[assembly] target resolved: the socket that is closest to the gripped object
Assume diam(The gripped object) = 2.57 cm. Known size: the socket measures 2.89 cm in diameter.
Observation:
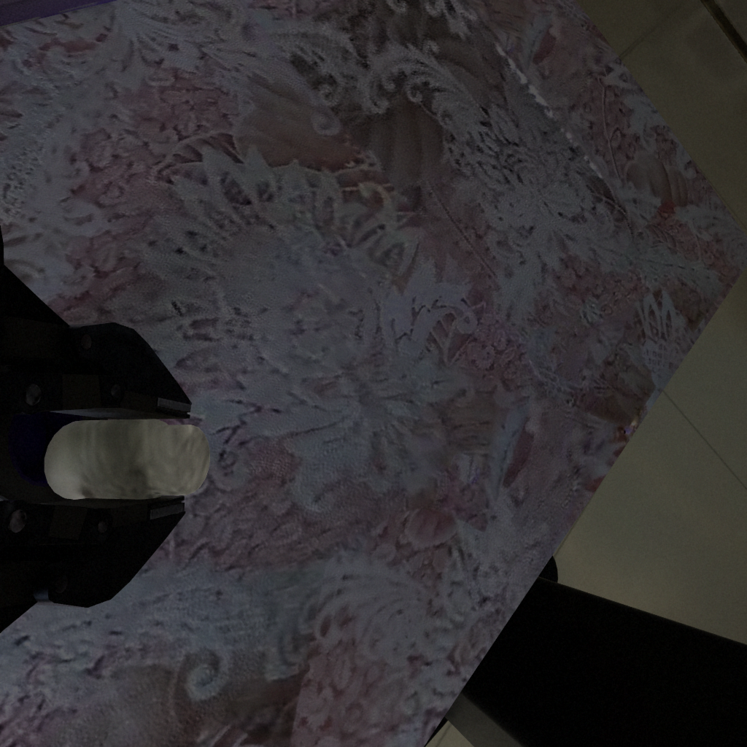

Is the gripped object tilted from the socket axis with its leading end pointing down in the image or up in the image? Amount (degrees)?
1.4° up
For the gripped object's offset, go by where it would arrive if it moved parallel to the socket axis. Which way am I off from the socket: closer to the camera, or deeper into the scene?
Deeper into the scene.
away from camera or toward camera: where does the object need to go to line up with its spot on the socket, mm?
toward camera, 6.8 mm
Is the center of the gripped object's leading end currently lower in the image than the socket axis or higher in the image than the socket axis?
lower
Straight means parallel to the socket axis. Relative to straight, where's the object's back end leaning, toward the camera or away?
It's leaning toward the camera.
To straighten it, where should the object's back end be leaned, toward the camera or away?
It should be leaned away from the camera.
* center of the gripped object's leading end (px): (75, 459)
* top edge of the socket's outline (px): (52, 391)
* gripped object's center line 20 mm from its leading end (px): (127, 459)
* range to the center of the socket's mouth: 18.6 cm
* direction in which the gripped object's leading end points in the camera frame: [-0.98, 0.04, 0.21]
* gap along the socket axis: 3.9 mm
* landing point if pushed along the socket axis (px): (64, 459)
